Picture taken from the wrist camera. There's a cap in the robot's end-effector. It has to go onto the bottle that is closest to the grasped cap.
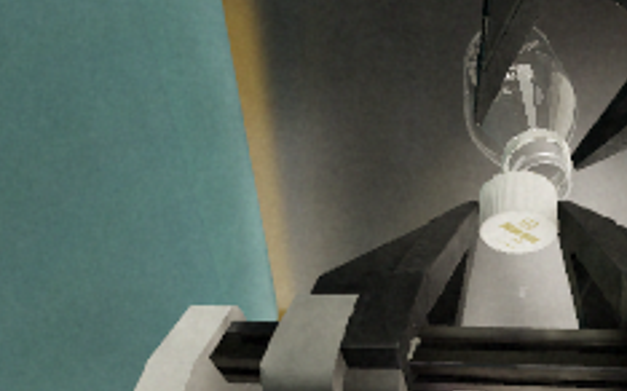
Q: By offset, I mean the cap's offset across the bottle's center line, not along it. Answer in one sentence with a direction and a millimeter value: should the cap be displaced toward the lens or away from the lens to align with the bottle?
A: It should be displaced 5.1 mm away from the lens.

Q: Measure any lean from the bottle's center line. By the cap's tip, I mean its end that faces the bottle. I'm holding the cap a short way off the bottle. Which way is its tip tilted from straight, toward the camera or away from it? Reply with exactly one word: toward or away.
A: toward

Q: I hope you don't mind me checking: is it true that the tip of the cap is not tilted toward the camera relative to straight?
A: No

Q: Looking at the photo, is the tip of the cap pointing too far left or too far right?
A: It's pointing too far right.

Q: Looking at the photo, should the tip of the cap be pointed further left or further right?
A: It should be pointed further left.

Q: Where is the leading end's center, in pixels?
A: (517, 195)

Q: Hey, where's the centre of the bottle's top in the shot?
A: (542, 186)

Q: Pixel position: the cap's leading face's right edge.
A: (556, 190)

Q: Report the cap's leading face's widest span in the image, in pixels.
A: 77

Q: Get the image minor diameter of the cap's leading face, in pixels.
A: 48

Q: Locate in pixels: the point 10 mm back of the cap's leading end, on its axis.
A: (518, 216)

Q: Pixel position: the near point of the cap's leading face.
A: (508, 170)

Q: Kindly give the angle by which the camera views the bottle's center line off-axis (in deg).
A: 32

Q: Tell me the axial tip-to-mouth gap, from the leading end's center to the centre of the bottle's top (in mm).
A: 10.3

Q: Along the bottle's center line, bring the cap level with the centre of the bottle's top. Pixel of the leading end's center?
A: (515, 182)
